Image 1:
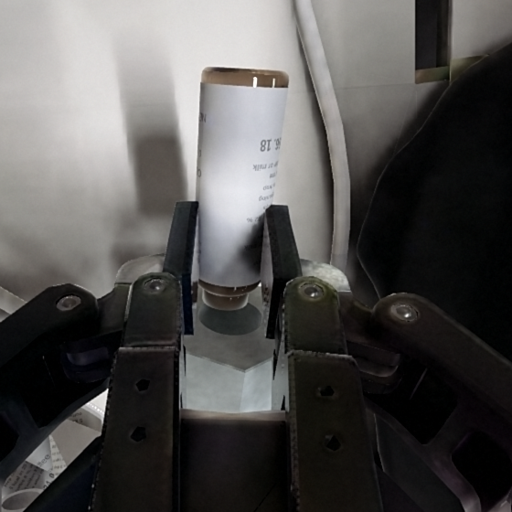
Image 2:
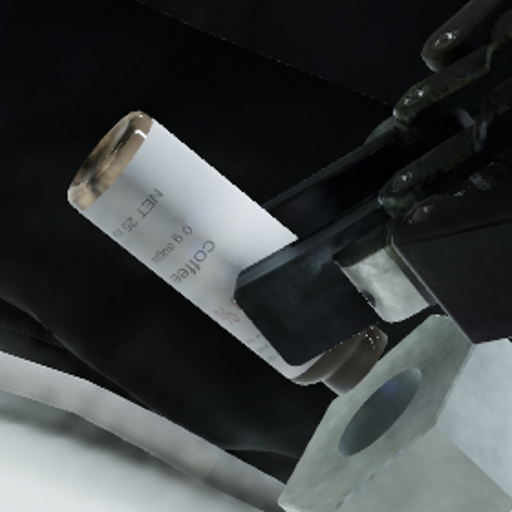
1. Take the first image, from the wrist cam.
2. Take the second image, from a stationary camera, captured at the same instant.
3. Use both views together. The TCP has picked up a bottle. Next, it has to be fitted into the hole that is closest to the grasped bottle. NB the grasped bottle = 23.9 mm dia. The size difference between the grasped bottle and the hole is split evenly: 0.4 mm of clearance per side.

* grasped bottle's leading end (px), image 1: (224, 299)
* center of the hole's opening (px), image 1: (230, 315)
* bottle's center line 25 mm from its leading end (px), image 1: (231, 230)
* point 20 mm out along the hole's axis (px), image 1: (235, 269)
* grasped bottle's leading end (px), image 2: (362, 364)
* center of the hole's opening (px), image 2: (379, 412)
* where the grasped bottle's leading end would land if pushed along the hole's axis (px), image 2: (401, 401)
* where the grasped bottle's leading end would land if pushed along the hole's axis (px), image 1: (222, 325)
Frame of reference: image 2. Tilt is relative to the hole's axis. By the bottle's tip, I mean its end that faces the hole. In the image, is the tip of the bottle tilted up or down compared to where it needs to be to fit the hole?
up
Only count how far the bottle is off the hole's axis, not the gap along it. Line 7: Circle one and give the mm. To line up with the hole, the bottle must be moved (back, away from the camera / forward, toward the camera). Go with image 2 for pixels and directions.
Back, away from the camera, 6.0 mm
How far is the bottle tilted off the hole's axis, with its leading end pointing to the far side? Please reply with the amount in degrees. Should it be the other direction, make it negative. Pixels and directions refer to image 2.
-2
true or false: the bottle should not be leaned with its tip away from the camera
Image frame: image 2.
false
